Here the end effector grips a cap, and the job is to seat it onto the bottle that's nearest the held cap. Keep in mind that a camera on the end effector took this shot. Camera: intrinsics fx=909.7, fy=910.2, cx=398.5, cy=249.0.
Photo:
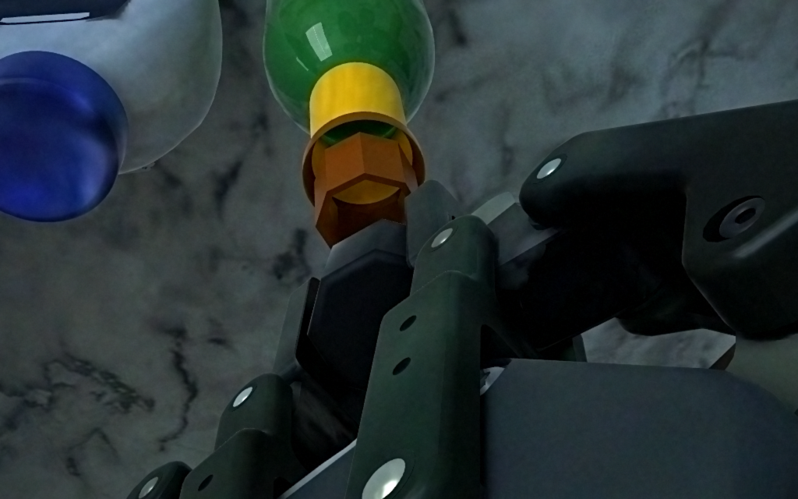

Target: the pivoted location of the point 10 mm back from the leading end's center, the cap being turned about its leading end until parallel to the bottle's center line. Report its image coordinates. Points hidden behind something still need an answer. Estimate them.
[397, 318]
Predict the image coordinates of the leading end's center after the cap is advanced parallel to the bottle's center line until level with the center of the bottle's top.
[385, 232]
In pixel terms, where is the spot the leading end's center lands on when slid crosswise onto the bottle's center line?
[376, 272]
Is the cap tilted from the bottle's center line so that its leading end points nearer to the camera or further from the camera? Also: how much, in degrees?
Further, 17°
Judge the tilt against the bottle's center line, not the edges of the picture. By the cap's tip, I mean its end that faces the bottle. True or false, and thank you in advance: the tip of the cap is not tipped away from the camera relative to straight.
False
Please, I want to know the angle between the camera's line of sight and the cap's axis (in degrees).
20°
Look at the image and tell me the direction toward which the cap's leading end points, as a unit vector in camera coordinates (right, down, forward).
[0.04, -0.30, 0.95]
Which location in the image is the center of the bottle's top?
[369, 220]
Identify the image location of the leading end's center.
[392, 285]
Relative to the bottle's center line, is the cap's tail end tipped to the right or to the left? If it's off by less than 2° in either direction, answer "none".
Left
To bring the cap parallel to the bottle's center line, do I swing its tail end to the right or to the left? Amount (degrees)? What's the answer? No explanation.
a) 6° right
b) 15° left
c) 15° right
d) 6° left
a
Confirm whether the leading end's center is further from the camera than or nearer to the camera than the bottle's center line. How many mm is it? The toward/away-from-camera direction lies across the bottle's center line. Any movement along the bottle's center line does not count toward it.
Further, 3.4 mm
